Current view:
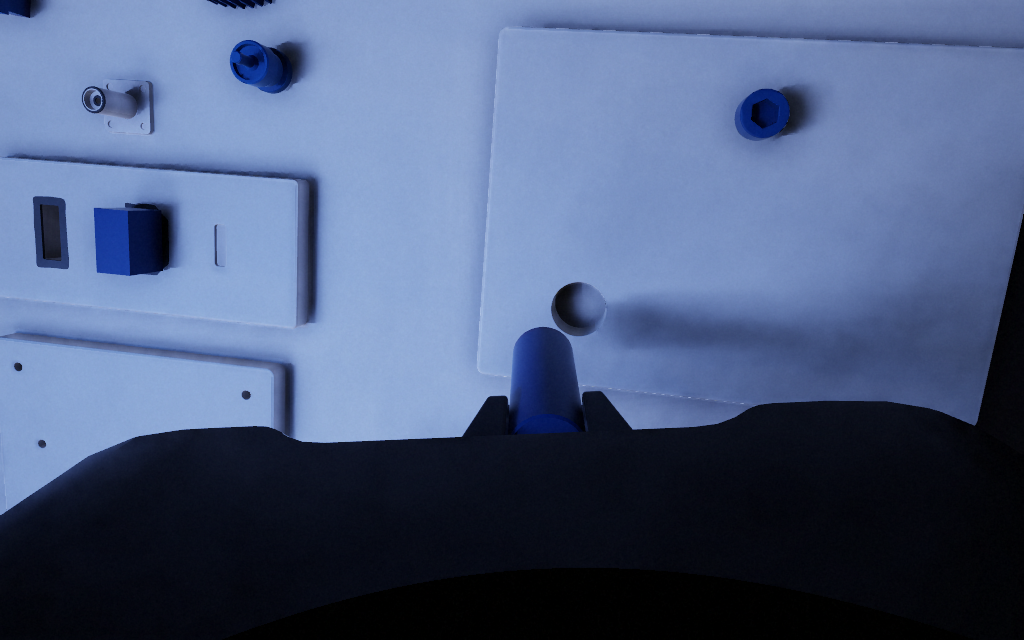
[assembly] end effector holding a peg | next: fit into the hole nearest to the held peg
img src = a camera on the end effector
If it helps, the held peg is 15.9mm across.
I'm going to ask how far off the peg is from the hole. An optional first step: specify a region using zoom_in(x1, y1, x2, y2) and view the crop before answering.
zoom_in(430, 220, 660, 450)
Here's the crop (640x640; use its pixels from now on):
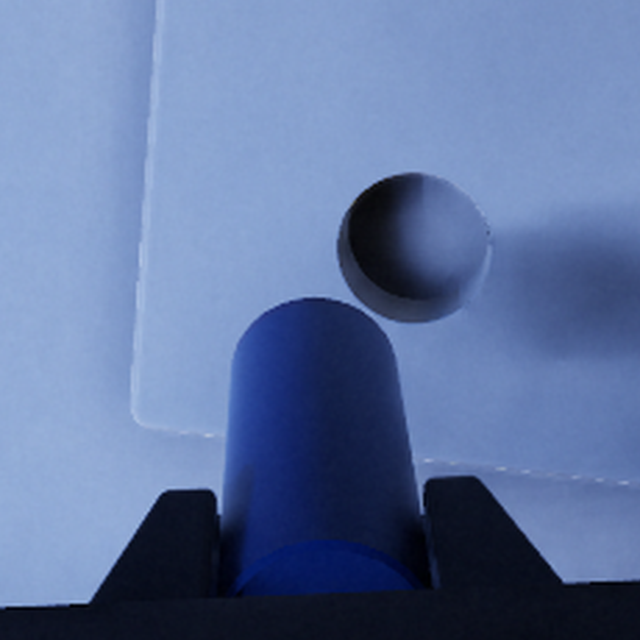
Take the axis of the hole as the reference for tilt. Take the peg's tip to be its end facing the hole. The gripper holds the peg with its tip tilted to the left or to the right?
The tip is tilted to the left.
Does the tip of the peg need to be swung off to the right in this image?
Yes.
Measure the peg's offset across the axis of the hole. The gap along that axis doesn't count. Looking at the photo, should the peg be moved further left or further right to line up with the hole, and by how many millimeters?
Further right, 7.9 mm
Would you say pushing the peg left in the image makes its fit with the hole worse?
Yes
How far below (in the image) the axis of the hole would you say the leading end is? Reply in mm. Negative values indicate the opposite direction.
7.1
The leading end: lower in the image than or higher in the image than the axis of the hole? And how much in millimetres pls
7.1 mm lower
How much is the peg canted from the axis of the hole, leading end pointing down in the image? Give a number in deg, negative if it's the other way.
-9.3
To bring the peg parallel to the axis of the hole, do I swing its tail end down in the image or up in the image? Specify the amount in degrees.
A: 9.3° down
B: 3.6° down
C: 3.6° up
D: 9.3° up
D
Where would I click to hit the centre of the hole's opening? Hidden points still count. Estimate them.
(413, 248)
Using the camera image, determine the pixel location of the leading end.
(313, 373)
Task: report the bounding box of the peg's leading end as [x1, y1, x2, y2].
[230, 295, 397, 449]
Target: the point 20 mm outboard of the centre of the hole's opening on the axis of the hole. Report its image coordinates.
(404, 280)
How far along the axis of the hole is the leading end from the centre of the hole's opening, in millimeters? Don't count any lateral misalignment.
Hard to tell from nearly end-on: roughly 21 to 42 mm. A side view would settle it.
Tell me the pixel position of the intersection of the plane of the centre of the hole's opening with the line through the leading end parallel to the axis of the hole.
(341, 309)
